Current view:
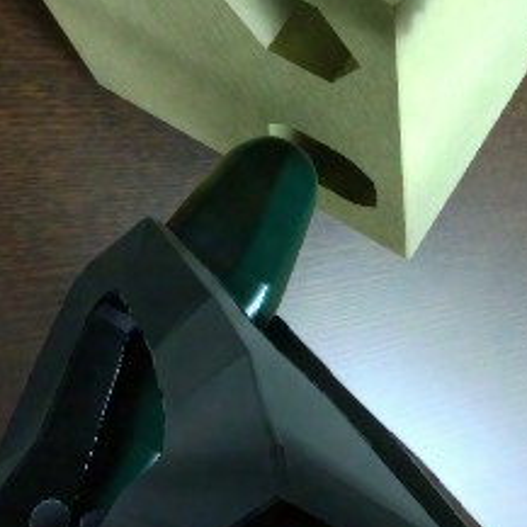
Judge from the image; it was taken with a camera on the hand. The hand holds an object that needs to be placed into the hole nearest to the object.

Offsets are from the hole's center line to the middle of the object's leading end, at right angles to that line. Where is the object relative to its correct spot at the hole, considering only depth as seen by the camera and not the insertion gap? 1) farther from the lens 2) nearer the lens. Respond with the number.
2
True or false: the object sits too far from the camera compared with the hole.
False
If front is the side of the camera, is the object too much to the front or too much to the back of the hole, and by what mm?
Too much to the front, 8 mm.
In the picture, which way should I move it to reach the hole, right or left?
right
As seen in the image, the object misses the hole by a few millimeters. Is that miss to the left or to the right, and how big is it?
To the left, 6 mm
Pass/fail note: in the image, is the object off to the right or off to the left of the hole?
Off to the left
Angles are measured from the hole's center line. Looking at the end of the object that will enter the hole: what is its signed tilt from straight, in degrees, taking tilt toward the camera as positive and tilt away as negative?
-5°
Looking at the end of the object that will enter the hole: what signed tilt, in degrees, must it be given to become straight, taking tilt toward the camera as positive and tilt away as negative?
5°
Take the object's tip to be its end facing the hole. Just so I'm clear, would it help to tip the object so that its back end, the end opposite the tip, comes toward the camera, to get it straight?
No
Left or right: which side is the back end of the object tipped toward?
Right
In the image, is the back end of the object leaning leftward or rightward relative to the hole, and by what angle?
Rightward, 5°
